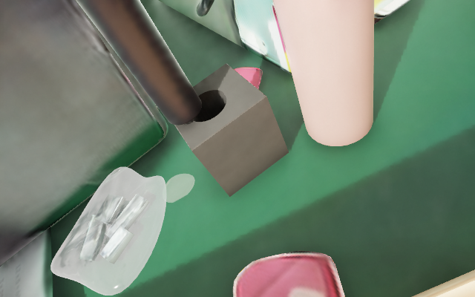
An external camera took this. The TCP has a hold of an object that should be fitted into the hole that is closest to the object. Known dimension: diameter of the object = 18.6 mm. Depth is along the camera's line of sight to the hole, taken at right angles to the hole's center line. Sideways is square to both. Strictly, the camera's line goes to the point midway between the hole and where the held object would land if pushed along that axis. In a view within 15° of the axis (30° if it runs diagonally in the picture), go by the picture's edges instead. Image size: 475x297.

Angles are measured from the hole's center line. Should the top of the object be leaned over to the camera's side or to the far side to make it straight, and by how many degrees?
To the camera's side, 5 degrees.

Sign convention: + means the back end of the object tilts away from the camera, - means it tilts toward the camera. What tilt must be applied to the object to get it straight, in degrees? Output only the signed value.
-5
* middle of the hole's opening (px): [206, 105]
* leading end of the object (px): [185, 112]
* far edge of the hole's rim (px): [199, 95]
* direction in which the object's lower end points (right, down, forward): [0.37, 0.63, 0.69]
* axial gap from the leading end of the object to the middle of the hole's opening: 0.2 cm
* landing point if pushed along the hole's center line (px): [187, 114]
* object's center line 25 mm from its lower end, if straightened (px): [157, 72]
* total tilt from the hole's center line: 5 deg
